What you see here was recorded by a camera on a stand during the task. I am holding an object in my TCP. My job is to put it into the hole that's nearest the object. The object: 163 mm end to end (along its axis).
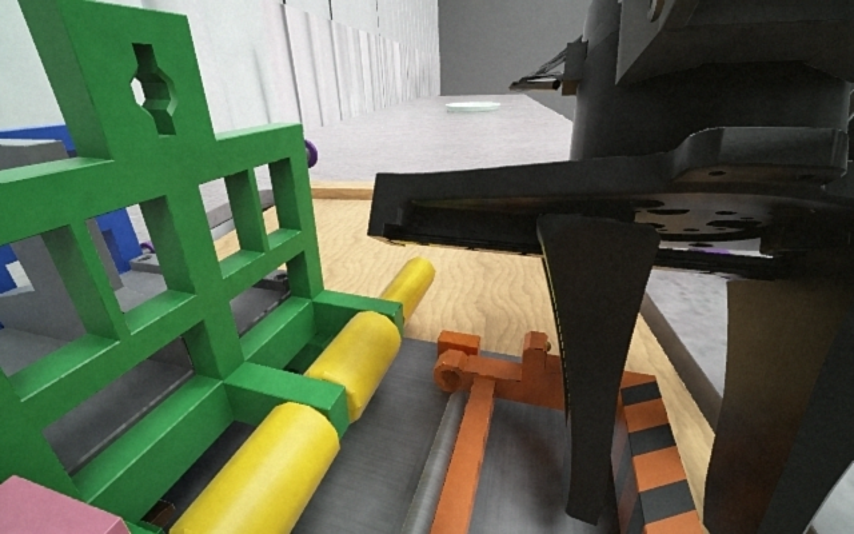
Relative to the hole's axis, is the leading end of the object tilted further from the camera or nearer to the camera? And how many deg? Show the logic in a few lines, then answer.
Leading end at (460, 392)
50 mm back along its center line: (424, 503)
If it were straight, that would be at (416, 531)
The difference has a component of 23.9 px nearer to the camera
At about 2.27 px/mm, that's 23.9 / 2.27 = 10.5 mm
Its rear end leans asin(10.5 / 50) = 12° that way, so its leading end points further from the camera
So: Further, 12°
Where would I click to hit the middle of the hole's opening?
(450, 379)
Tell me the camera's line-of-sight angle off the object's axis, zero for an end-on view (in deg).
33°
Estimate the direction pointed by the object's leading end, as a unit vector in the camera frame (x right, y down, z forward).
[0.25, -0.24, 0.94]
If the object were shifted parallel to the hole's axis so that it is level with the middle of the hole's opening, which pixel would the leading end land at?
(462, 386)
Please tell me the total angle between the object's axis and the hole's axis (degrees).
12°
